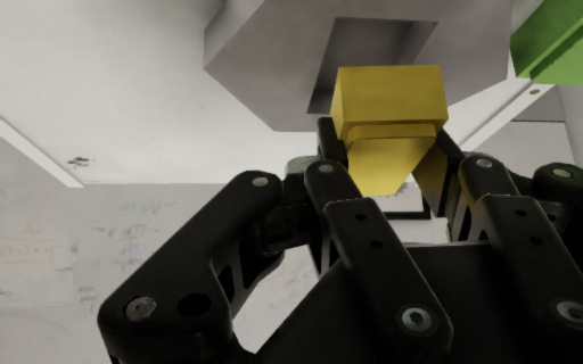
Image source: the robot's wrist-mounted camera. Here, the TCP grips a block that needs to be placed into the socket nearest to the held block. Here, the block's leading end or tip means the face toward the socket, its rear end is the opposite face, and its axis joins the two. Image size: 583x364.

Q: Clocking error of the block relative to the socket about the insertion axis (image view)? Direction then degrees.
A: CCW 6 deg
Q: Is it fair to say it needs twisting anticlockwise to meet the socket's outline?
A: No
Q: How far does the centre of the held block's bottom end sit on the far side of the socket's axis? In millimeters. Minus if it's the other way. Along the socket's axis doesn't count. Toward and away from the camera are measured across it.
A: -5.5
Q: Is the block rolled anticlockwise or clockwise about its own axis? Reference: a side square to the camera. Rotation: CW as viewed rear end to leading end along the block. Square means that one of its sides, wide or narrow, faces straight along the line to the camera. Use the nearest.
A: Clockwise
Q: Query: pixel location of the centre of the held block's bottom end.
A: (370, 114)
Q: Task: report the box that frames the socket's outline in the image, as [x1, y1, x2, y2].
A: [306, 16, 439, 115]
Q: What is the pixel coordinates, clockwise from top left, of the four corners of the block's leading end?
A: (338, 66), (439, 64), (392, 147), (322, 149)
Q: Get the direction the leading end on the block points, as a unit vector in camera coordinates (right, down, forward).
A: [-0.03, -0.94, 0.33]
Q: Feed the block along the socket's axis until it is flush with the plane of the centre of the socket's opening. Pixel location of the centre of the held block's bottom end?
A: (365, 67)
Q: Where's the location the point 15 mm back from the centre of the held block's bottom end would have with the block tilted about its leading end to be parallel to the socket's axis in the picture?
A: (374, 150)
